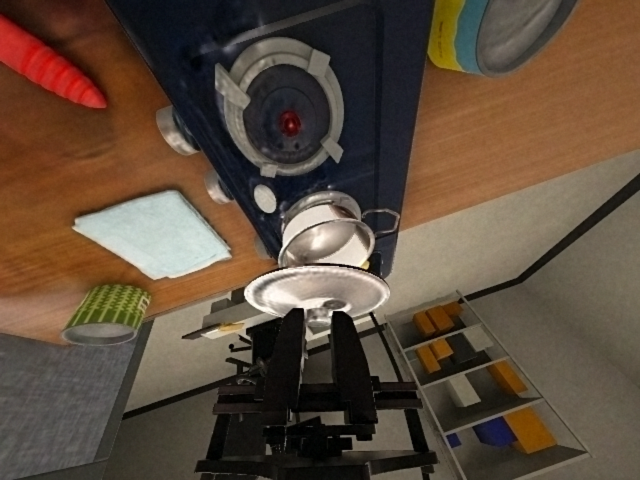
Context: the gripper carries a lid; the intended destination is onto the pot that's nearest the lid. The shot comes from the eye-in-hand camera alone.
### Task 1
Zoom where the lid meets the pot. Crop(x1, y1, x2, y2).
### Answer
crop(130, 140, 470, 480)
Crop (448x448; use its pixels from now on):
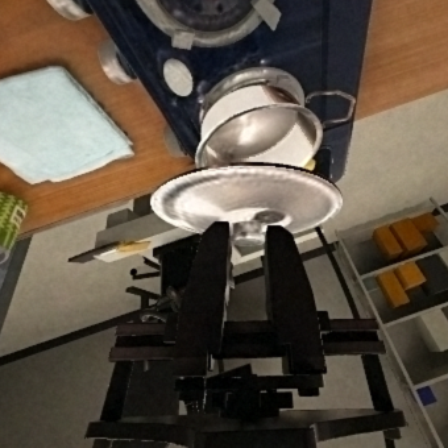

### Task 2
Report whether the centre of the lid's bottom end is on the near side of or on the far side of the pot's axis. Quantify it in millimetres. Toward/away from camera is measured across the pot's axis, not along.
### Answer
22.2 mm to the near side

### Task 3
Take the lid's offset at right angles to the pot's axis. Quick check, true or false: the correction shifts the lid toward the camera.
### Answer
False
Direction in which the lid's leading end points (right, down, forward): [-0.01, -0.79, 0.61]
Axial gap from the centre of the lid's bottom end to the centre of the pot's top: 45.7 mm
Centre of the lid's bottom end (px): (248, 208)
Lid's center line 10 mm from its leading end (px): (248, 228)

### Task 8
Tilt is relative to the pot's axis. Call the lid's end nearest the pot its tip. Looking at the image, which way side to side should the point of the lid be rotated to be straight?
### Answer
Left

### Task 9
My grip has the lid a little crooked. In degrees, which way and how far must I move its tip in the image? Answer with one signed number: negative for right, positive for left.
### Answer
14°
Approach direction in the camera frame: [-0.25, -0.71, 0.66]
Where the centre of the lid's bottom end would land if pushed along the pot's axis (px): (230, 143)
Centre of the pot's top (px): (261, 155)
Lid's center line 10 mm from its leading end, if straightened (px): (252, 227)
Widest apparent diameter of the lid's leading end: 191 px
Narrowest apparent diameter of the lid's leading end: 74 px

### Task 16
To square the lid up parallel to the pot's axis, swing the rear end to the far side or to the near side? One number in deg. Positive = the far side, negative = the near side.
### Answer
-3

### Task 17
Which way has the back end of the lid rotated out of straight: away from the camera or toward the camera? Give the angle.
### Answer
Away from the camera, 3°
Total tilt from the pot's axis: 15°
